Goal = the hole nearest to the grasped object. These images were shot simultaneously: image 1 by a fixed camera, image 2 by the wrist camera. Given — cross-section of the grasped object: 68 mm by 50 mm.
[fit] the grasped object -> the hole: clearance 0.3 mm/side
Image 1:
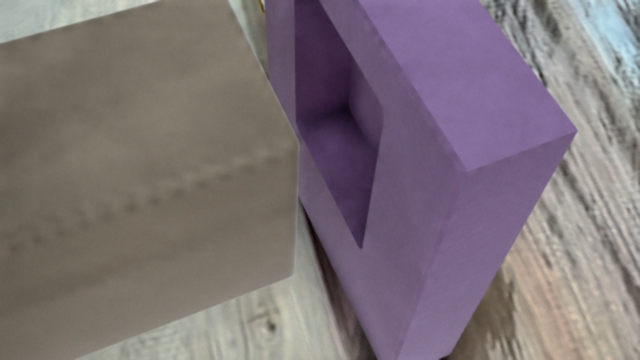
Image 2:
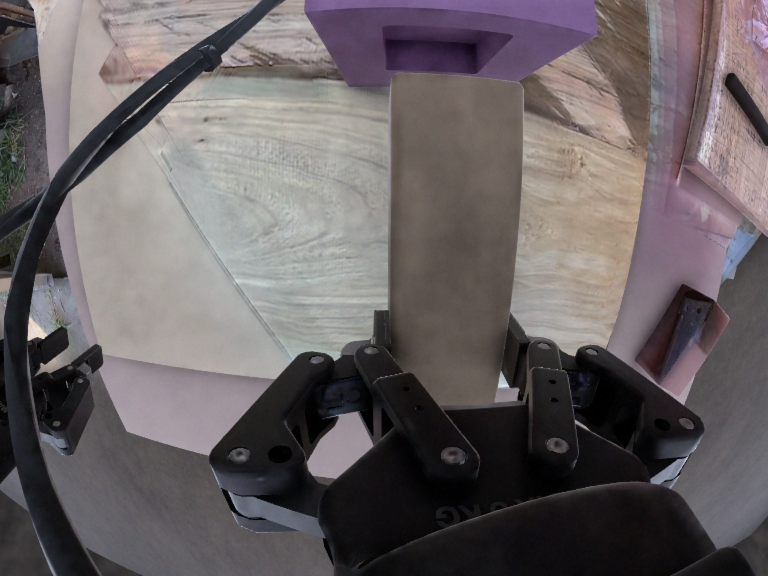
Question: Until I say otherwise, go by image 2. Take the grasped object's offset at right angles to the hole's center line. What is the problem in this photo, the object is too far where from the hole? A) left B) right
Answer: B
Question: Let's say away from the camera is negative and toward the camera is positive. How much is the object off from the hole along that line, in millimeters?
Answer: +2.8 mm
